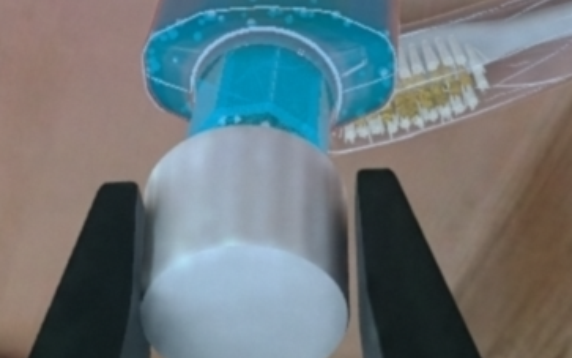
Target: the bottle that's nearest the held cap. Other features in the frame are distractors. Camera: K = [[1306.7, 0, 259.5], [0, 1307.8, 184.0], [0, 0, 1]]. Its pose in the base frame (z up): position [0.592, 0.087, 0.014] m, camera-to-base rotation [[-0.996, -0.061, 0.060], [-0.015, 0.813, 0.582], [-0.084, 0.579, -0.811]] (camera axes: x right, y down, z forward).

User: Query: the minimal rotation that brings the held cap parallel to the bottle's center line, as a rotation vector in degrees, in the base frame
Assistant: [6, 5, 0]

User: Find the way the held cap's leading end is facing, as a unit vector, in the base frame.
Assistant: [0.08, -0.11, -0.99]

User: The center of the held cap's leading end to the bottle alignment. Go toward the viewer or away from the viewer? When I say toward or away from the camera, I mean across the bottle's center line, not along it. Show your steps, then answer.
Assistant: Leading end at (246, 201), bottle at (256, 161)
Gap along the axis ≈ 14.7 mm
Pushed straight on, it lands at (257, 130)
Its miss has a component of 30.8 px toward the viewer
Scale that way ≈ 6.67 px/mm
Offset = 30.8 / 6.67 = 4.6 mm
=> Away

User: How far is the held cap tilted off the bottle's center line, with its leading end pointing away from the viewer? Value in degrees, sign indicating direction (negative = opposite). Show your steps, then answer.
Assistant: If it were straight, the held cap would be seen about 37° from end-on
It's seen about 43° from end-on
Its tail end leans 43 - 37 = 6° away from the viewer, so its leading end points toward the viewer
=> -6

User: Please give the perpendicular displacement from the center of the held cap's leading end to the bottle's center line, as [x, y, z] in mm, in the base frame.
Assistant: [0.1, 4.6, 0.0]

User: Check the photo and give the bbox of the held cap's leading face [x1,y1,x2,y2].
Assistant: [145, 122, 347, 272]

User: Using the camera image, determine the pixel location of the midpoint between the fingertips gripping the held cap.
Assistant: (243, 197)

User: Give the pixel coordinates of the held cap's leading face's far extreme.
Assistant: (234, 272)

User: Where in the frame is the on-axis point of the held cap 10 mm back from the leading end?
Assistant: (245, 264)

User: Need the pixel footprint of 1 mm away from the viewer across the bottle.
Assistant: 6.6

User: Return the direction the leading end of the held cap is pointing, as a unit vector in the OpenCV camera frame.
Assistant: [0.00, -0.67, 0.74]

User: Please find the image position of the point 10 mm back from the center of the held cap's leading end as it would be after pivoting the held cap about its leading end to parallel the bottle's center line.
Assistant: (237, 256)

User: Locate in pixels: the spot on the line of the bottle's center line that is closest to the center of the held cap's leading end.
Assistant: (245, 233)
